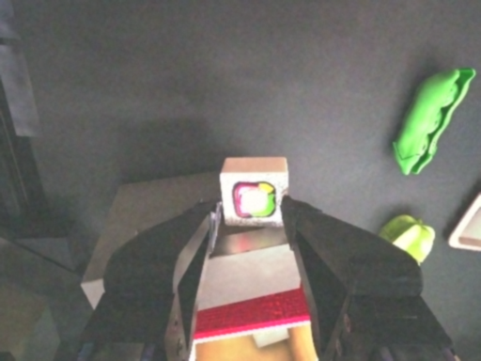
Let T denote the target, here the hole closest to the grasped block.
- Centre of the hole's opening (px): x=239, y=220
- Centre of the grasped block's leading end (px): x=256, y=216
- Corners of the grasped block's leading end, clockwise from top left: x=229, y=206, x=284, y=207, x=286, y=227, x=225, y=225
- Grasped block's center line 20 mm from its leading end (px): x=255, y=189
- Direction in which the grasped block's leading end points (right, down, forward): [0.05, 0.87, 0.49]
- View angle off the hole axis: 52°
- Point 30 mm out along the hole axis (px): x=235, y=179
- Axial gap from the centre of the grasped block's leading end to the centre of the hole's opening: 2 mm
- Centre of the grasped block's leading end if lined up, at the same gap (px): x=238, y=218
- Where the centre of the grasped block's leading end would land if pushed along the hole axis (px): x=256, y=218

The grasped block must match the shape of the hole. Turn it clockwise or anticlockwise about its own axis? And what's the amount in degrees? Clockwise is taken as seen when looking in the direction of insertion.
Anticlockwise, 17°

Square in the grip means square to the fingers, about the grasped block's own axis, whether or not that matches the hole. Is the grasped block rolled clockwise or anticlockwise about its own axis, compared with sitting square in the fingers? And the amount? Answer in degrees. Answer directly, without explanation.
Clockwise, 6°

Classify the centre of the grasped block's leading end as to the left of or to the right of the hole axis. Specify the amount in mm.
Right, 11 mm

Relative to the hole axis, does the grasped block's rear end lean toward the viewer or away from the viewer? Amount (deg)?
Away, 1°
